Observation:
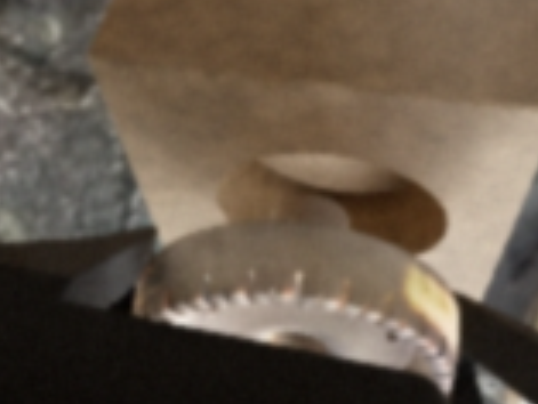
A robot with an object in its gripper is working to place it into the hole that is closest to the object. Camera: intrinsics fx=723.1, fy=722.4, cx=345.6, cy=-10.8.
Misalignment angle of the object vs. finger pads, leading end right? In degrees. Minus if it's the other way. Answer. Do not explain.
-1.1
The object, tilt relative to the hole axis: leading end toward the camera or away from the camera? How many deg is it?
Away, 8.2°
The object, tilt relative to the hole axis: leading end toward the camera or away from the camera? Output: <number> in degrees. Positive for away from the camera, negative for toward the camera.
8.2
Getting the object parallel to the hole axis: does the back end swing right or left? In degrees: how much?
Left, 2.4°
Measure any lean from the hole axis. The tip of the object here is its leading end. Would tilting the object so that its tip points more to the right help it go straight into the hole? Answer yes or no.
yes
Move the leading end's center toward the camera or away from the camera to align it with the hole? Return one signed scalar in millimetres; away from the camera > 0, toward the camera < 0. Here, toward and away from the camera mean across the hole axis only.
10
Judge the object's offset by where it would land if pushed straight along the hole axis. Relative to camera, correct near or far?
Far
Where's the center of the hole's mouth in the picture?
(330, 214)
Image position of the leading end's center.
(309, 216)
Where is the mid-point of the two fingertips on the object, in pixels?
(298, 285)
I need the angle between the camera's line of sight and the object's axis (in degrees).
56.8°
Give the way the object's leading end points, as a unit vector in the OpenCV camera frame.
[0.07, -0.63, 0.77]
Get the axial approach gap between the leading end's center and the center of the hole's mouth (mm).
6 mm
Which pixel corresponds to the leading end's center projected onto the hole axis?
(327, 236)
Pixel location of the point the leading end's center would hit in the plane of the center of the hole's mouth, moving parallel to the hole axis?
(313, 194)
